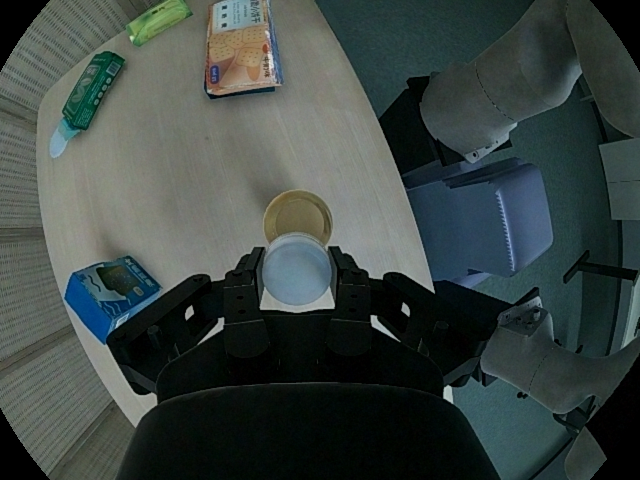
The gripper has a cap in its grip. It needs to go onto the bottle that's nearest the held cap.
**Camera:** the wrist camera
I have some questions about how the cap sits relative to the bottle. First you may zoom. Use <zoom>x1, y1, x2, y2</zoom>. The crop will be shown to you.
<zoom>210, 160, 410, 360</zoom>
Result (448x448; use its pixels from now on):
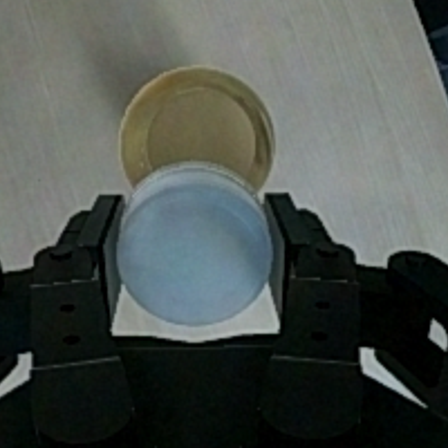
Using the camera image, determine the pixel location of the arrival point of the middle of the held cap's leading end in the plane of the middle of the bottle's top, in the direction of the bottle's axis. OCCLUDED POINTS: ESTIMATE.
(192, 219)
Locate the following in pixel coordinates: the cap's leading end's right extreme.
(266, 230)
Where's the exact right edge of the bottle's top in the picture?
(255, 144)
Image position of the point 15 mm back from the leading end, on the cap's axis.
(194, 253)
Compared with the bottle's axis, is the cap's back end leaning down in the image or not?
yes
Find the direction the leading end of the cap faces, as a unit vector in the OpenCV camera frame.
[-0.10, -0.30, 0.95]
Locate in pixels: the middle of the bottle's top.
(201, 144)
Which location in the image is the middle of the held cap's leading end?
(193, 230)
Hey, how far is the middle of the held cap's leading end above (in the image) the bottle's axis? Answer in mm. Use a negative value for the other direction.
-24.2
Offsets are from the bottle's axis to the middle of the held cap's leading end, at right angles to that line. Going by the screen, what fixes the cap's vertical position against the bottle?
Bring it higher
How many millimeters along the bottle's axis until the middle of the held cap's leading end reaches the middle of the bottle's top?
Unclear from nearly end-on: roughly 8 to 26 mm. A look from the side would help.
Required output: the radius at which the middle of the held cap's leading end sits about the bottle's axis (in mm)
24.4
